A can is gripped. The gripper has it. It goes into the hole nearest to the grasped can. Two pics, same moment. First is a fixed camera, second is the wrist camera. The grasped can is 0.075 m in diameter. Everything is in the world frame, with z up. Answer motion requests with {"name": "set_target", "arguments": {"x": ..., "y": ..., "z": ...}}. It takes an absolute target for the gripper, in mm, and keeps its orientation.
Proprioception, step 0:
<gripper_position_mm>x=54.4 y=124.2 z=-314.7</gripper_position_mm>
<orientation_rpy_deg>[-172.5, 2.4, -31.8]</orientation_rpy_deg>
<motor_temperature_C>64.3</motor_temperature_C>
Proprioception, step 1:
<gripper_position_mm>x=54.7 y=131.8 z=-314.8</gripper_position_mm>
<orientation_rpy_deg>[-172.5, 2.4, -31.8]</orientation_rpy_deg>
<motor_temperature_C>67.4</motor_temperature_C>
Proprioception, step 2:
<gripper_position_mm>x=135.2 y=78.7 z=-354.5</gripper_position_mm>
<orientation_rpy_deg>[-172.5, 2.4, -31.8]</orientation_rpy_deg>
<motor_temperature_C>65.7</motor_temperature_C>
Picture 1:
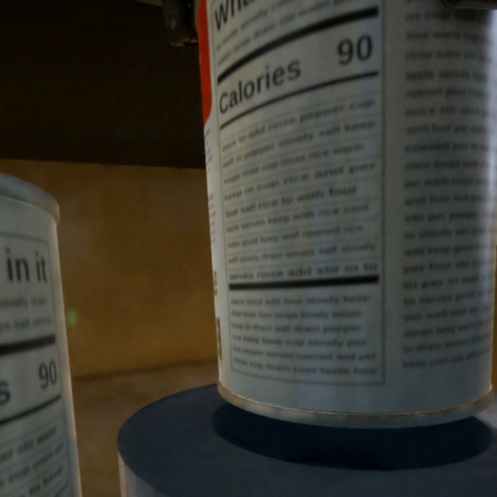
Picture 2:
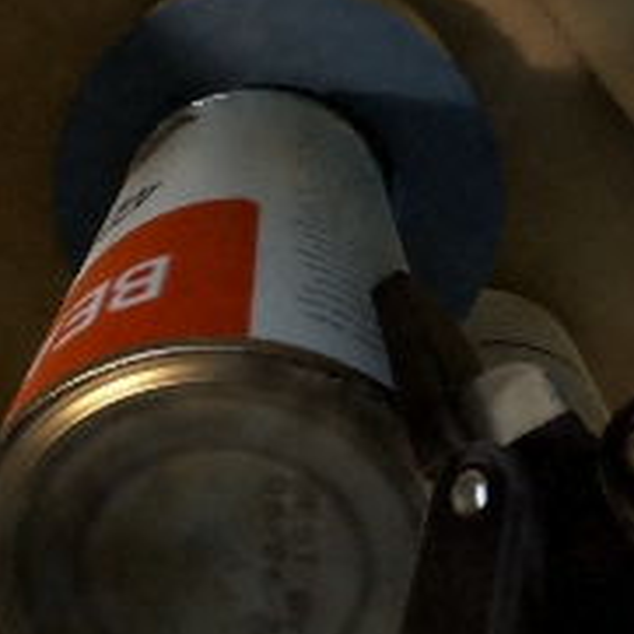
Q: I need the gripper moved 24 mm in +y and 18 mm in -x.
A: {"name": "set_target", "arguments": {"x": 117.2, "y": 102.7, "z": -354.5}}
